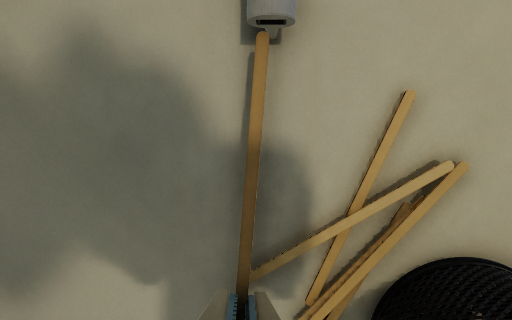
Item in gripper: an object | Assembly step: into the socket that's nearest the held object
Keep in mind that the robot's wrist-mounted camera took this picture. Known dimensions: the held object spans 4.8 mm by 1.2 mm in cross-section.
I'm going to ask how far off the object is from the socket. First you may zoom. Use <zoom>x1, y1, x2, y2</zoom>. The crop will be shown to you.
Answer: <zoom>190, 0, 320, 130</zoom>
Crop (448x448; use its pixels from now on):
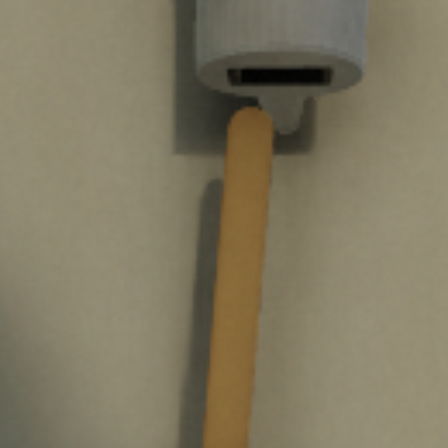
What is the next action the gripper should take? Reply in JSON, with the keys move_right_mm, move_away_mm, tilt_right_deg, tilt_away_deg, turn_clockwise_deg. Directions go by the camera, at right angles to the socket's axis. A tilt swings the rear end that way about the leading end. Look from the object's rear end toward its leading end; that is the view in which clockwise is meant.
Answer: {"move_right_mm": 2.7, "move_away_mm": -0.6, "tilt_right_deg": 4, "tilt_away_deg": 4, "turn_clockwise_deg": 5}
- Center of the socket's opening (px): x=280, y=76
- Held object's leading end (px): x=253, y=108
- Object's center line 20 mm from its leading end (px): x=236, y=306
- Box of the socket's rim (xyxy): [235, 68, 323, 83]
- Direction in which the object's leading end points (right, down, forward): [0.08, -0.99, -0.09]
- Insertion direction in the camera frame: [0.02, -0.99, -0.16]
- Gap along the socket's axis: 3.0 mm
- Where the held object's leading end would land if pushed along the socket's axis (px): x=253, y=77
